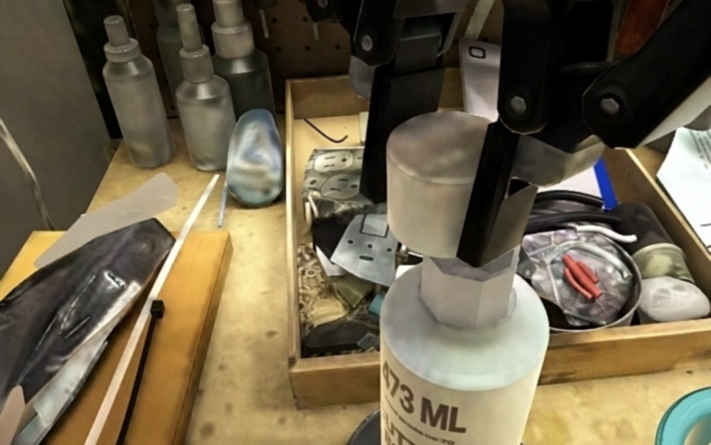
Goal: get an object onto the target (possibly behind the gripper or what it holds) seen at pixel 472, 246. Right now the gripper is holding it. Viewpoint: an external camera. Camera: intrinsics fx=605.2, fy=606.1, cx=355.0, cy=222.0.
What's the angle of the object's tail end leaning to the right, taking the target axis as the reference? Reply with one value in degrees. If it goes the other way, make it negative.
-1
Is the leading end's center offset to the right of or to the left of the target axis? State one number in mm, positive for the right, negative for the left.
-8.2
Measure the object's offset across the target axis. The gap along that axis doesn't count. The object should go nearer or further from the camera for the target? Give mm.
Nearer, 5.7 mm.
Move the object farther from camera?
No
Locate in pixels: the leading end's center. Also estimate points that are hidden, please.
[445, 219]
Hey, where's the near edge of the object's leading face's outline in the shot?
[439, 258]
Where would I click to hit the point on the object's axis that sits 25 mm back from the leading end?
[450, 144]
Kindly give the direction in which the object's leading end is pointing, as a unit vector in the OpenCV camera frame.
[0.05, 0.76, 0.65]
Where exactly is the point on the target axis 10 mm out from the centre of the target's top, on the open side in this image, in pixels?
[476, 219]
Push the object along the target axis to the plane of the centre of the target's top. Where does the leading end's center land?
[444, 229]
